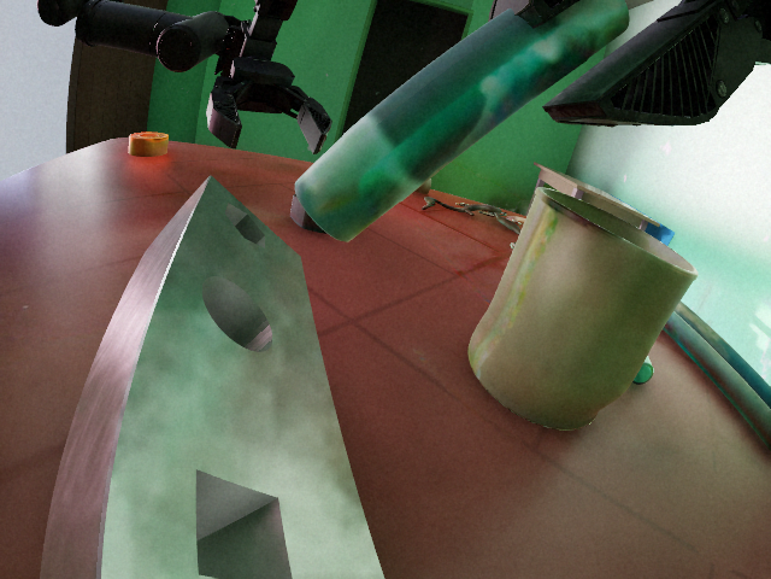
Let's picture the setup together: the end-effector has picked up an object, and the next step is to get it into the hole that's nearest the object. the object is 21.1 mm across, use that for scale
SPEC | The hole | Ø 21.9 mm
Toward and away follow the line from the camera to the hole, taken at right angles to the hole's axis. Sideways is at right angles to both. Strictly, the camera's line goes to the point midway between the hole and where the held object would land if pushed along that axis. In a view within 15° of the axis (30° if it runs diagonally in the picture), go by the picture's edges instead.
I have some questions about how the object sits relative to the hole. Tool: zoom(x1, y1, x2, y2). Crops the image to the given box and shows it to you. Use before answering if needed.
zoom(190, 0, 630, 440)
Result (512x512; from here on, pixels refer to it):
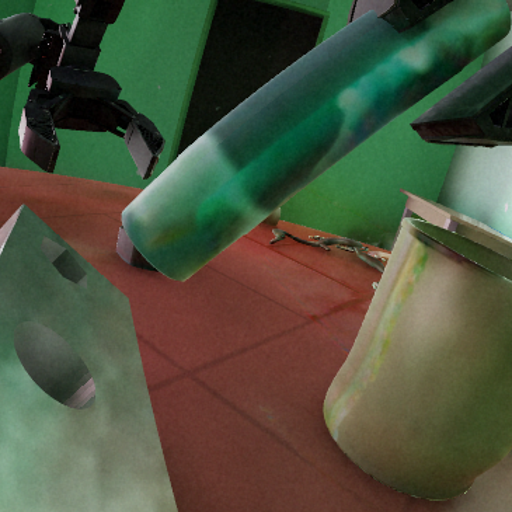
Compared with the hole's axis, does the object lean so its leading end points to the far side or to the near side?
far side
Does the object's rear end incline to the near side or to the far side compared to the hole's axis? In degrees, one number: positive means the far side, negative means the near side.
-7.6
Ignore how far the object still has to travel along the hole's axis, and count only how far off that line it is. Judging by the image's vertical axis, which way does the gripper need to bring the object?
Down
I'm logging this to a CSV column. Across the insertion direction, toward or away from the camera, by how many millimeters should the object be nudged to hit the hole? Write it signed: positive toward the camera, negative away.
12
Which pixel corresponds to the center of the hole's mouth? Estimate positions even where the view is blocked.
(56, 363)
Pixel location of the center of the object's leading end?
(152, 247)
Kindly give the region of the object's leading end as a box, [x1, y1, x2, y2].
[119, 212, 184, 283]
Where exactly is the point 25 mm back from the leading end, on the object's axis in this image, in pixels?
(244, 168)
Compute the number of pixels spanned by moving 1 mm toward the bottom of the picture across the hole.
4.9
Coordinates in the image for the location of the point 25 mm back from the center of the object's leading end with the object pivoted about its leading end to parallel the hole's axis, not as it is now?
(244, 170)
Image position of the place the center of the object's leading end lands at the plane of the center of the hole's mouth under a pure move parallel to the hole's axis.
(61, 331)
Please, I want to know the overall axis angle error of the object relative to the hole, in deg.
7.7°
